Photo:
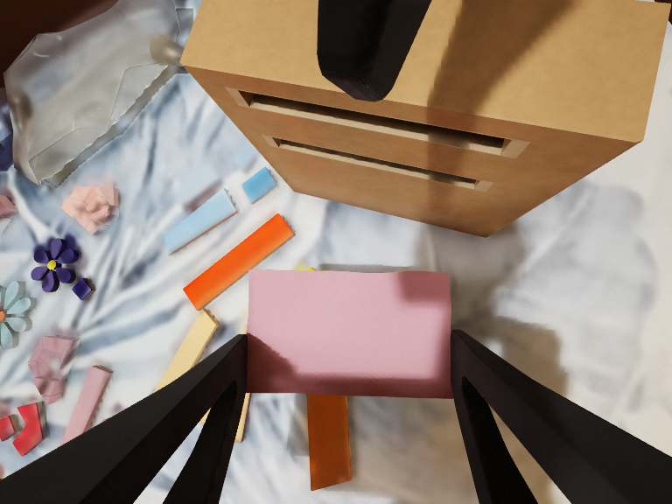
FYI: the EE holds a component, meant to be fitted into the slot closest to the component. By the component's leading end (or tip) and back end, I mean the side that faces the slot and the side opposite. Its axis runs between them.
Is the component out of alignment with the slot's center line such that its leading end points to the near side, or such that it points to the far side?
near side

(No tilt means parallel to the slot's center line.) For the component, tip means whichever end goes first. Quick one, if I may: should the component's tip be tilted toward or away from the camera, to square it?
Away

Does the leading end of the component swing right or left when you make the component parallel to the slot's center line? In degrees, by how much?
16° right

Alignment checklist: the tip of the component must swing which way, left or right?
right

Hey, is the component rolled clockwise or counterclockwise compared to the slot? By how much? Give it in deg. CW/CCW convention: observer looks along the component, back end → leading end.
7° clockwise

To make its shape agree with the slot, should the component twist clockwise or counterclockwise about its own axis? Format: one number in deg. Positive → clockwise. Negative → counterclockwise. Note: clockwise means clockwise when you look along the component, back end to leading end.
-7

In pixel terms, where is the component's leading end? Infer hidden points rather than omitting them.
x=347, y=270

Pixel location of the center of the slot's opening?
x=369, y=162

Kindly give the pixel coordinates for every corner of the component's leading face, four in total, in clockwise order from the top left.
x=248, y=269, x=251, y=269, x=445, y=270, x=448, y=270

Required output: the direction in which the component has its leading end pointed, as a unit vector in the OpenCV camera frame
[0.00, -1.00, 0.03]

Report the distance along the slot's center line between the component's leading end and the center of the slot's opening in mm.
40 mm

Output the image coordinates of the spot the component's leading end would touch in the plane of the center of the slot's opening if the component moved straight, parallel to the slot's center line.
x=377, y=164
